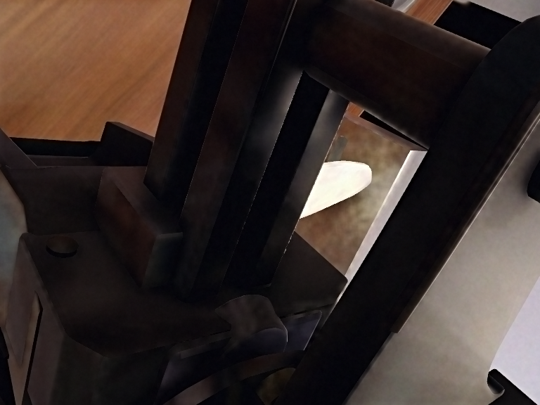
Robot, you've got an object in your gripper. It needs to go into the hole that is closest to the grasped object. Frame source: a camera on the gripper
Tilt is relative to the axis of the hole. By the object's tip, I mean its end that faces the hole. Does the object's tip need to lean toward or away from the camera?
It needs to lean away from the camera.
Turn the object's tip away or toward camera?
away
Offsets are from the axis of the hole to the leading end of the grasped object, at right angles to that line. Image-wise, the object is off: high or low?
Low
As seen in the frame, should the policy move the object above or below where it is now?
Above
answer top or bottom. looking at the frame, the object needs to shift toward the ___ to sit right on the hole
top
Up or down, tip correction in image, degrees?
Down 2°
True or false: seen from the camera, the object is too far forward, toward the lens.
True
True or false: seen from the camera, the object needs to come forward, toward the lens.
False
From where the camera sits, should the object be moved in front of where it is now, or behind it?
behind
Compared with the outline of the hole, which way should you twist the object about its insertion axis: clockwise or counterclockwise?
Twist it counterclockwise.
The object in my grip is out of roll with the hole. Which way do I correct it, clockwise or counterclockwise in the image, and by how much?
Counterclockwise, by 19°.
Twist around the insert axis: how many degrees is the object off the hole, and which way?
19°, clockwise
